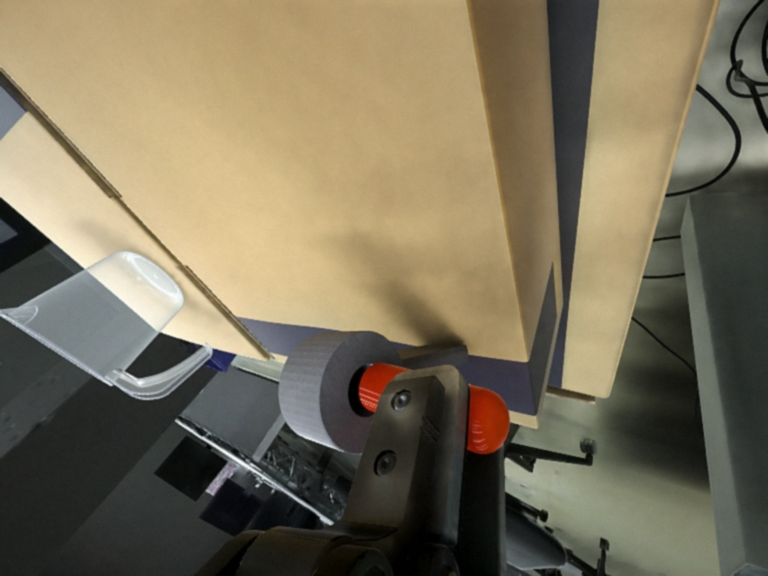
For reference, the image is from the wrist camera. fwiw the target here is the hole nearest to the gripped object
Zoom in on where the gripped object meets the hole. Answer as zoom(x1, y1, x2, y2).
zoom(290, 260, 560, 530)
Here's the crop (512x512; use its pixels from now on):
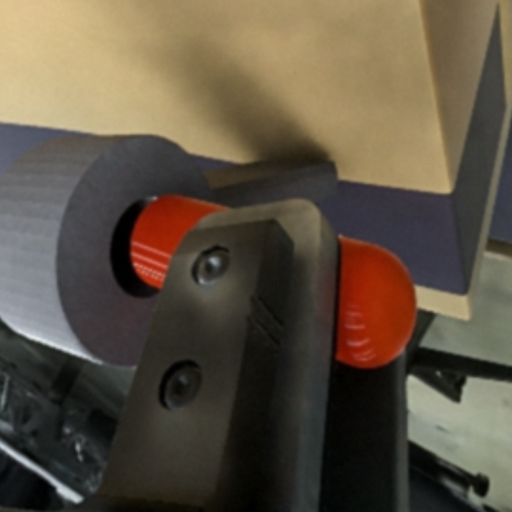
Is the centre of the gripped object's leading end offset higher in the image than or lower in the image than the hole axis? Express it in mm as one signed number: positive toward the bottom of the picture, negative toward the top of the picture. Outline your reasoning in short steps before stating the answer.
Leading end at (164, 239), hole at (147, 246)
Gap along the axis ≈ 2.7 mm
Pushed straight in, it lands at (155, 237)
Its miss has a component of 9.9 px toward the top of the picture
Scale that way ≈ 5.55 px/mm
Offset = 9.9 / 5.55 = 1.8 mm
Final answer: -1.8
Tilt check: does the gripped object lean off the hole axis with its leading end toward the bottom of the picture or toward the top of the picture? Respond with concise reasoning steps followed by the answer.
Leading end at (164, 239)
30 mm back along its center line: (292, 280)
If it were straight, that would be at (301, 257)
The difference has a component of 24.5 px toward the bottom of the picture
At about 6.89 px/mm, that's 24.5 / 6.89 = 3.6 mm
Its tail end leans asin(3.6 / 30) = 7° that way, so its leading end points toward the top of the picture
Final answer: up
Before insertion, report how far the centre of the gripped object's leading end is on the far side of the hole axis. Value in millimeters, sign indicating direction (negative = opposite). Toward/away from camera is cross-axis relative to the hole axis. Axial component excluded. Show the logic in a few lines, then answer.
Leading end at (164, 239), hole at (147, 246)
Gap along the axis ≈ 2.7 mm
Pushed straight in, it lands at (155, 237)
Its miss has a component of 6.2 px further from the camera
Scale that way ≈ 3.82 px/mm
Offset = 6.2 / 3.82 = 1.6 mm
Final answer: 1.6
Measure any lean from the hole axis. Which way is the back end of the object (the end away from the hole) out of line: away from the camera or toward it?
Toward it
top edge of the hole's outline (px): (154, 197)
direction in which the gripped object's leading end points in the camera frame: [-0.66, 0.01, 0.75]
